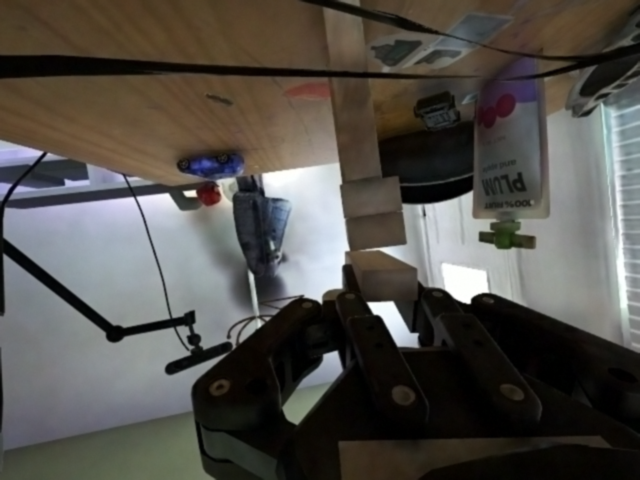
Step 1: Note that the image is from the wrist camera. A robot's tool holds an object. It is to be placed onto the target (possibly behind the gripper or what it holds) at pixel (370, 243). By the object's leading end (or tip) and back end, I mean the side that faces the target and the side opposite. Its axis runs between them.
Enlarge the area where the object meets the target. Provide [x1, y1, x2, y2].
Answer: [320, 200, 440, 320]
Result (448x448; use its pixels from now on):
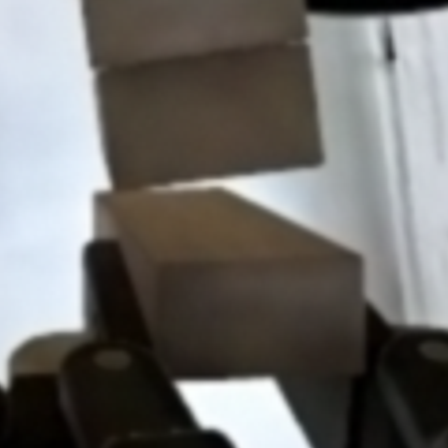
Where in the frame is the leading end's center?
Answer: (198, 215)
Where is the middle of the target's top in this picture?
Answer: (188, 160)
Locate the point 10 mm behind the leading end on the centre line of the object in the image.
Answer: (199, 280)
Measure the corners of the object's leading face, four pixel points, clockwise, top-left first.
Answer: (91, 190), (224, 186), (366, 254), (156, 262)
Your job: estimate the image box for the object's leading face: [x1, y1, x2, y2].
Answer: [91, 186, 366, 262]
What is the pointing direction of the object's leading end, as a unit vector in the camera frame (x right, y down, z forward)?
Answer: [-0.03, -1.00, -0.07]
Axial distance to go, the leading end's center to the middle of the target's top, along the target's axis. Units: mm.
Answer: 8.5 mm
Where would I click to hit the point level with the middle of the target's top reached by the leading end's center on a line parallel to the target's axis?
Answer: (190, 160)
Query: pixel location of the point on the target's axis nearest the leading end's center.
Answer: (195, 216)
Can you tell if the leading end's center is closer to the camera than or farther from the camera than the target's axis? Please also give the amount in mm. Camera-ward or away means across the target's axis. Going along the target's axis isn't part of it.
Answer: Hard to tell from this view: probably between 16.0 mm closer and 15.0 mm farther. I'd look again from closer, or from another side.
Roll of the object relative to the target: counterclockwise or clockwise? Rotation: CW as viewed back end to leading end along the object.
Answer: clockwise
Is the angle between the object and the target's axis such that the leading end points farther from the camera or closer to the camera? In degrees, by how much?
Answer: closer, 1°
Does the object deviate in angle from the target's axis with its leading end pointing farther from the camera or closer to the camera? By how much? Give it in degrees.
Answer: closer, 1°
